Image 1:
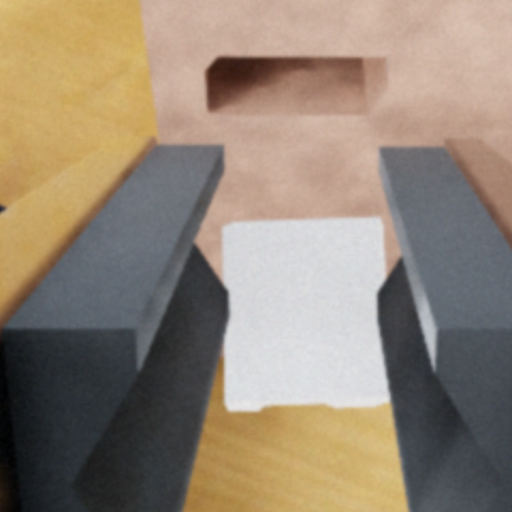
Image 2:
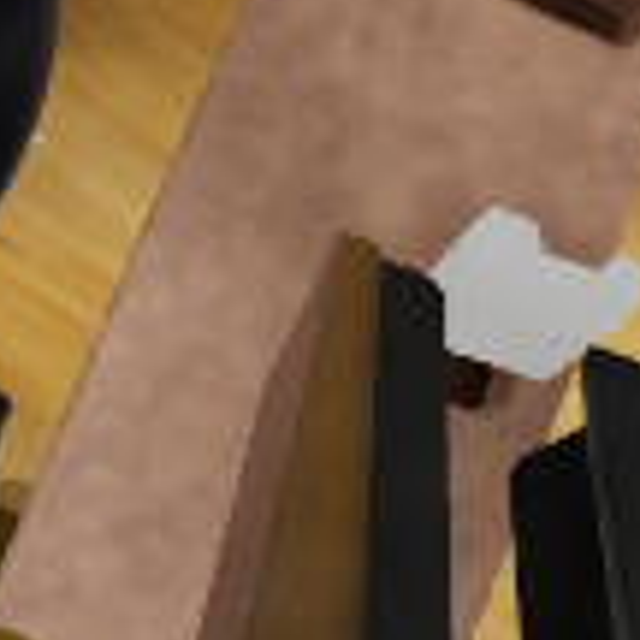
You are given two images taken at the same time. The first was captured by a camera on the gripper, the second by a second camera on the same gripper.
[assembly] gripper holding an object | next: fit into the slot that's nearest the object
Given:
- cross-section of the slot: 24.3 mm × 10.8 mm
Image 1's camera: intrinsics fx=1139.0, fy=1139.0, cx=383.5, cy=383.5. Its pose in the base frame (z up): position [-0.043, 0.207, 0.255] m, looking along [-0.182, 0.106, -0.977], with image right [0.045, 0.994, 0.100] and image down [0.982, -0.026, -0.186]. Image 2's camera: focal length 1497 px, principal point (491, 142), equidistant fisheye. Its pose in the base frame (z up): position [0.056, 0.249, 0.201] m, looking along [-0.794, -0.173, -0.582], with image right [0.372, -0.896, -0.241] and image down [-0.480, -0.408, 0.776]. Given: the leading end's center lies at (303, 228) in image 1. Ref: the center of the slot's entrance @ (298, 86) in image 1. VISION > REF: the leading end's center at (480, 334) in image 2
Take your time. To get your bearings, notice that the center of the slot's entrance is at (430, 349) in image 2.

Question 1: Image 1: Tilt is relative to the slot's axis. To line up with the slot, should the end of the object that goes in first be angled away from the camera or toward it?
away

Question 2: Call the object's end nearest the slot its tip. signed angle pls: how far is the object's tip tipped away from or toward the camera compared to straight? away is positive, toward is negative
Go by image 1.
-17°

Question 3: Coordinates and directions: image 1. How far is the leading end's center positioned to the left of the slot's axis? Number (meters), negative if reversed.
+0.0002

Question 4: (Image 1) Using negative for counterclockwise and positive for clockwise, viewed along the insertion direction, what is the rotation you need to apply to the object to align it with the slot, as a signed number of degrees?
+4°
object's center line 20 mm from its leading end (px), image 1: (308, 387)
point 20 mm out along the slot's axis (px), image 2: (470, 337)
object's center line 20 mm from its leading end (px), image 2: (551, 266)
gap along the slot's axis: 0.0233 m
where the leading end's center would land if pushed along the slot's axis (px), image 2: (431, 348)
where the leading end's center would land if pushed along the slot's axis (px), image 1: (296, 87)

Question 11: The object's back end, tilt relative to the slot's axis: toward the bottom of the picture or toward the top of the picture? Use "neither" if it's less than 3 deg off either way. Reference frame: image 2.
up

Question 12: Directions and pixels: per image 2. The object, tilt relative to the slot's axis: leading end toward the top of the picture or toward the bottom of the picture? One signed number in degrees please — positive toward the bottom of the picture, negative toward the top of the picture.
+16
